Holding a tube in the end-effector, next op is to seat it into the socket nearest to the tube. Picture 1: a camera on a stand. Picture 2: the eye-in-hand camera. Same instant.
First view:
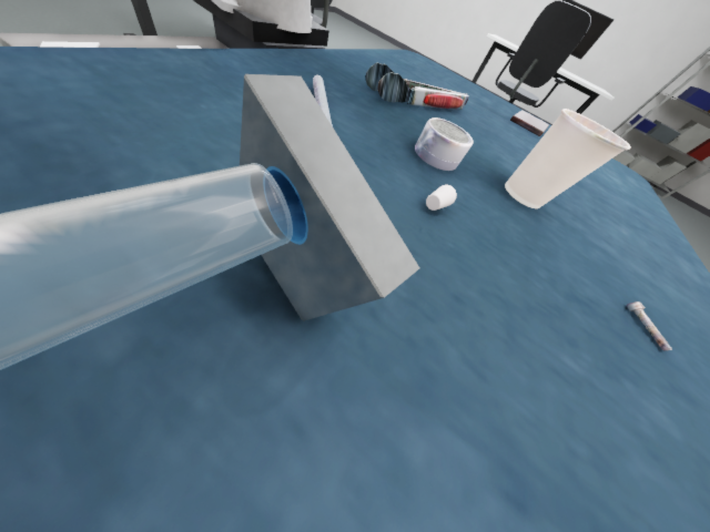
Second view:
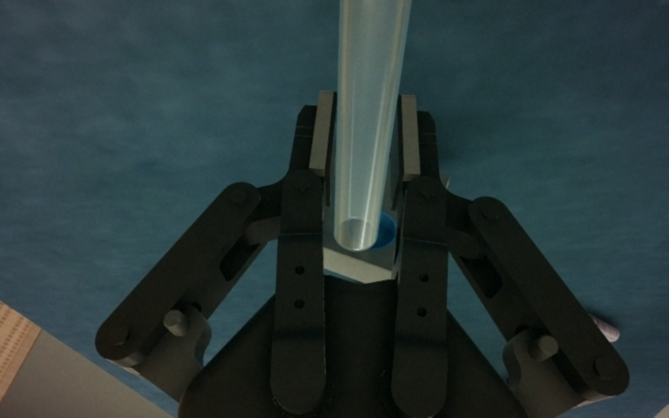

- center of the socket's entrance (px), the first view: [284, 208]
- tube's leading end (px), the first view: [270, 205]
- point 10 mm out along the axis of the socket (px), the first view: [256, 217]
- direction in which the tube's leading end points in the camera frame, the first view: [0.71, -0.45, 0.55]
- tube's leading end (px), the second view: [355, 234]
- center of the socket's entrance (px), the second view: [372, 228]
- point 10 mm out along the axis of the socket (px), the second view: [373, 216]
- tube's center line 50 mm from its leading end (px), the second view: [362, 156]
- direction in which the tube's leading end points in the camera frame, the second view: [-0.02, 0.66, 0.75]
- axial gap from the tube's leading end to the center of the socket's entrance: 0.010 m
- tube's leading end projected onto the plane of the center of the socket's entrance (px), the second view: [354, 246]
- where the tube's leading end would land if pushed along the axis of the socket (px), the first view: [302, 195]

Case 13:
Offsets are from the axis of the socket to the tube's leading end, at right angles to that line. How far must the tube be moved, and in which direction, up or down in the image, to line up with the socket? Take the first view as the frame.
2 mm down

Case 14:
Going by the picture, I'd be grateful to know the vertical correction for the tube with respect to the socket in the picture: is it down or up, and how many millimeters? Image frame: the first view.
Down, 2 mm

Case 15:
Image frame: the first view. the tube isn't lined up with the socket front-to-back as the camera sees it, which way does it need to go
back, away from the camera

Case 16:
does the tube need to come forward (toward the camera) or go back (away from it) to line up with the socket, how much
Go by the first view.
back, 15 mm

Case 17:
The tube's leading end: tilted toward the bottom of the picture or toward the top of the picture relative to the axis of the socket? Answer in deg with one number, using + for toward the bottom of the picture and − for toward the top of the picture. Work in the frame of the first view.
0
